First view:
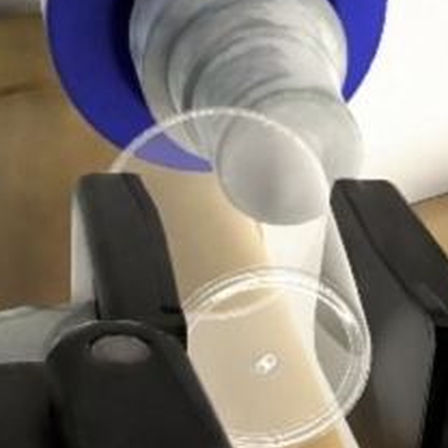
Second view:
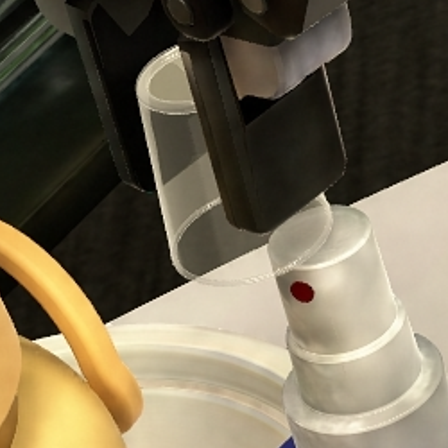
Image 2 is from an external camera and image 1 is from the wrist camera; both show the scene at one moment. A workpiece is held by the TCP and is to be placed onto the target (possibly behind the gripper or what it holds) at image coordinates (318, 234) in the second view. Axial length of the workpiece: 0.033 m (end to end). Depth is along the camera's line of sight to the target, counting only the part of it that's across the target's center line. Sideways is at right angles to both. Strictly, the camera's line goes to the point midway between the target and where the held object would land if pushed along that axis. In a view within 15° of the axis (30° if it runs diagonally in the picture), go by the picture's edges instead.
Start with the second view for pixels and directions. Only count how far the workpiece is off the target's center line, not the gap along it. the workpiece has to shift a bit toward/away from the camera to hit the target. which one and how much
toward, 3.3 mm
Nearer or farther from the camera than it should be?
farther
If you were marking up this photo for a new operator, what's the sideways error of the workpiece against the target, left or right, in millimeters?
Left, 10.5 mm
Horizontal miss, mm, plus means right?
-10.5 mm
